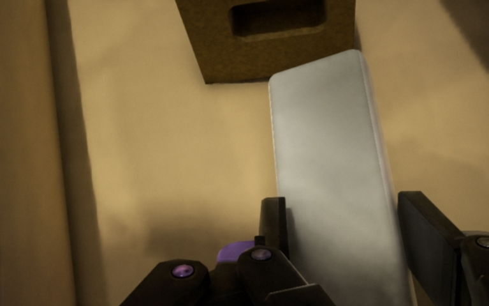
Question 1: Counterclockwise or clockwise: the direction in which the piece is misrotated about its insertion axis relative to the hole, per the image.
counterclockwise
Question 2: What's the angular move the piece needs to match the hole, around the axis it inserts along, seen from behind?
17 degrees clockwise
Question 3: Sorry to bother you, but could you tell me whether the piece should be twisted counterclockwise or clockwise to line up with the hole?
Clockwise
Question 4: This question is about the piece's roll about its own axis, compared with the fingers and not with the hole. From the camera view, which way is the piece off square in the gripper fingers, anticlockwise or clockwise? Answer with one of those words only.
anticlockwise
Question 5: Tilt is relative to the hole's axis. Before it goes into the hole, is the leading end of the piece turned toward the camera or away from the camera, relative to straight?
toward
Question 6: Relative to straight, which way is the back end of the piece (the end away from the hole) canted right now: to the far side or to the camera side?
Far side
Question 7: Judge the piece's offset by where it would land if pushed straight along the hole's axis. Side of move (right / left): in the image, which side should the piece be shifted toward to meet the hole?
Left
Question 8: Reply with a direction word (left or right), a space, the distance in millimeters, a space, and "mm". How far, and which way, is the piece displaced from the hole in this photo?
right 14.3 mm
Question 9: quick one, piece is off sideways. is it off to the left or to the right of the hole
to the right
